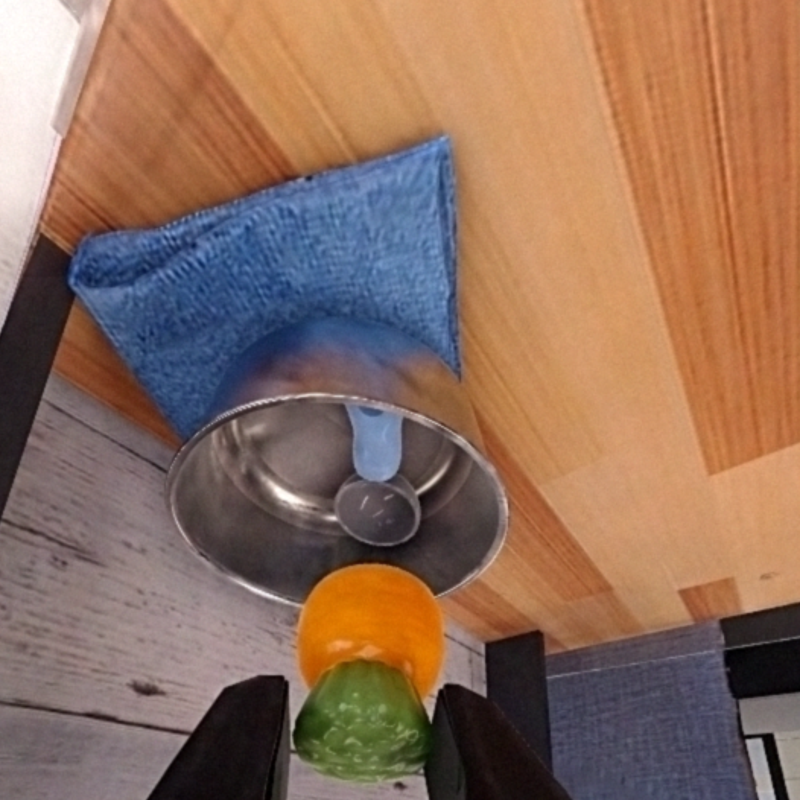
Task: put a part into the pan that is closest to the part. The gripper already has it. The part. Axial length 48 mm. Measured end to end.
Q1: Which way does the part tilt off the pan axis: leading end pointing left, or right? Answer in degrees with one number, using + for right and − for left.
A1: 1

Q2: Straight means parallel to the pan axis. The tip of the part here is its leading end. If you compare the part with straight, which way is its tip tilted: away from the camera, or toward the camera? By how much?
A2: Away from the camera, 22 degrees

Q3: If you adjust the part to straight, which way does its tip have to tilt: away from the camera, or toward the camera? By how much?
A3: Toward the camera, 22 degrees

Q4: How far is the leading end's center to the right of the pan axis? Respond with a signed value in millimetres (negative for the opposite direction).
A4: 11

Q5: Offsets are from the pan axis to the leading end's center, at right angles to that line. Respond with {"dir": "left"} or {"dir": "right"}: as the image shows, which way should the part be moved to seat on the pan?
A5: {"dir": "left"}

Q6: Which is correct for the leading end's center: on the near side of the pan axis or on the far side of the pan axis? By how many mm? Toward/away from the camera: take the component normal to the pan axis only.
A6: 23 mm to the near side

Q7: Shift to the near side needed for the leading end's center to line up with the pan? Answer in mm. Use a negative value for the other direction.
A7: -23

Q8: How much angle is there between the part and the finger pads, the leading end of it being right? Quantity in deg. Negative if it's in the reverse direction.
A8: 2

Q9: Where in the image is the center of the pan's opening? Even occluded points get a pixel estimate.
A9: (341, 539)

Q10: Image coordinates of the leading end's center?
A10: (371, 613)

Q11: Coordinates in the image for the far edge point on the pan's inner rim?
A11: (342, 609)

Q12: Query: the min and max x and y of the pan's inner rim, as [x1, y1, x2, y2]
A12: [175, 405, 500, 609]

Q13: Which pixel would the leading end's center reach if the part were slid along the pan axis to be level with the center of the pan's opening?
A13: (376, 497)

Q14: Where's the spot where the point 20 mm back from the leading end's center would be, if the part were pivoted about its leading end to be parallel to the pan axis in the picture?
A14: (369, 681)
